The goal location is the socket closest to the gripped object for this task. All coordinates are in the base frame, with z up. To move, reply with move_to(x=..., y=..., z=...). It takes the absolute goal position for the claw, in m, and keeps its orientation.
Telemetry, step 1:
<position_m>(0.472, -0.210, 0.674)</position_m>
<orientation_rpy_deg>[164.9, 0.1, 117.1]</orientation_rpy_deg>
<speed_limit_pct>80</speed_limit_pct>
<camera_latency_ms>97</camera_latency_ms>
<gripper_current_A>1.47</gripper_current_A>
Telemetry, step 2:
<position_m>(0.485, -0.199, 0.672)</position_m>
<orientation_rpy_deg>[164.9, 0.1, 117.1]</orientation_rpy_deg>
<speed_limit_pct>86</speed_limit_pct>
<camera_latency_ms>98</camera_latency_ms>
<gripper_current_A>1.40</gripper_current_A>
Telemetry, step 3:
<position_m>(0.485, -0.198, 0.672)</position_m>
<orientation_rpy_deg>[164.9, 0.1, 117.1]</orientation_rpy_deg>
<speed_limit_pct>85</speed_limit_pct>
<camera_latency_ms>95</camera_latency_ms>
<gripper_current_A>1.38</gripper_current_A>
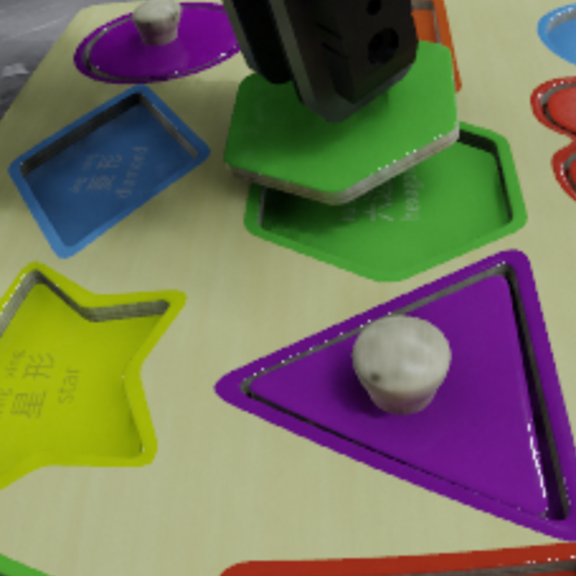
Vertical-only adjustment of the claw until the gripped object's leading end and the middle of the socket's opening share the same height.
move_to(x=0.485, y=-0.198, z=0.663)
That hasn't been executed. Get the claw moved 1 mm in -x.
move_to(x=0.484, y=-0.198, z=0.672)
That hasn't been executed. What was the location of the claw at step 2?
(0.485, -0.199, 0.672)
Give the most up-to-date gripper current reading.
1.38 A
